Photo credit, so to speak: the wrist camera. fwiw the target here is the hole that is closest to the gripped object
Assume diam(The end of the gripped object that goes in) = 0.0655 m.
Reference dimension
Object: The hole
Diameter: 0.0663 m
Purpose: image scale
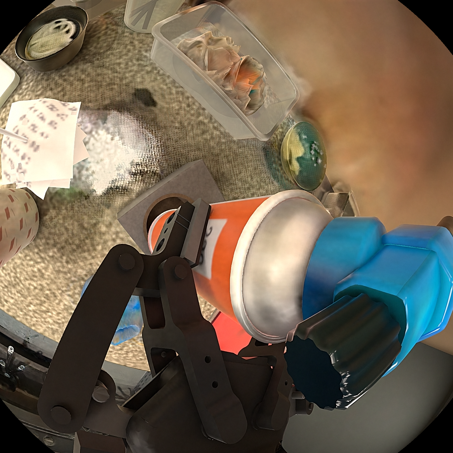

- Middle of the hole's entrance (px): (174, 225)
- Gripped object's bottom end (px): (176, 238)
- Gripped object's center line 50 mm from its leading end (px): (194, 243)
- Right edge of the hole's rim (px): (200, 222)
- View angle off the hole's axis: 20°
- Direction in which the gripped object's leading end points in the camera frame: [-0.53, -0.03, 0.85]
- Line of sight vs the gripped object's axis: 18°
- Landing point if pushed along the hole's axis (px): (172, 235)
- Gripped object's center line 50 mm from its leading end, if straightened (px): (194, 253)

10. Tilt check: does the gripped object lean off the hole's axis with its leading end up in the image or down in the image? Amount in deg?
Down, 10°

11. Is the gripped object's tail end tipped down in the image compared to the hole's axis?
No

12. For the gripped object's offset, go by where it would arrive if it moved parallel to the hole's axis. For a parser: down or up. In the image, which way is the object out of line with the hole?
down
